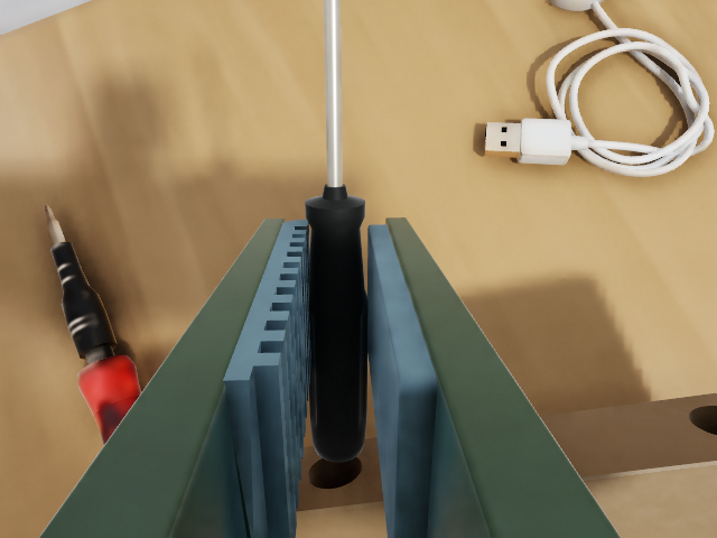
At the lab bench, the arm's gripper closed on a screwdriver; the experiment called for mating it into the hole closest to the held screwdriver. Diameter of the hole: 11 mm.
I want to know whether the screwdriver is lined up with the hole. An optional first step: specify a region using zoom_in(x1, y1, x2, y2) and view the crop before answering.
zoom_in(200, 198, 540, 538)
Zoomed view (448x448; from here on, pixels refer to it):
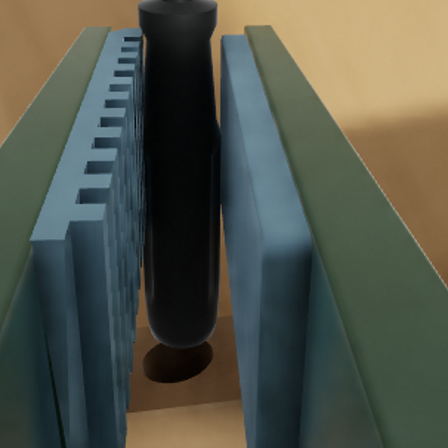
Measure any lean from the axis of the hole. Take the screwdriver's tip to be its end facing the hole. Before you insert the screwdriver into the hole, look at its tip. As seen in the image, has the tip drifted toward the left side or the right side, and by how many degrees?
The left side, 8.0 degrees
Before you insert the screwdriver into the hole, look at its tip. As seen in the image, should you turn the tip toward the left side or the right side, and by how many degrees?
The right side, 8.0 degrees
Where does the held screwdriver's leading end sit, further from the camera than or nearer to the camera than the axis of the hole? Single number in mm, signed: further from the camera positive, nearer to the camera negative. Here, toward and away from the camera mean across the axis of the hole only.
-4.5
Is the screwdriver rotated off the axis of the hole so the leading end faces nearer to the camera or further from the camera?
Further
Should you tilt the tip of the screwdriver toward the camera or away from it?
toward
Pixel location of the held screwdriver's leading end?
[182, 330]
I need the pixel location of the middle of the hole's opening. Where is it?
[177, 358]
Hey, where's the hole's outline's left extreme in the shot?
[141, 367]
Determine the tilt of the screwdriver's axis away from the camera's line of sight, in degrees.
47.9 deg
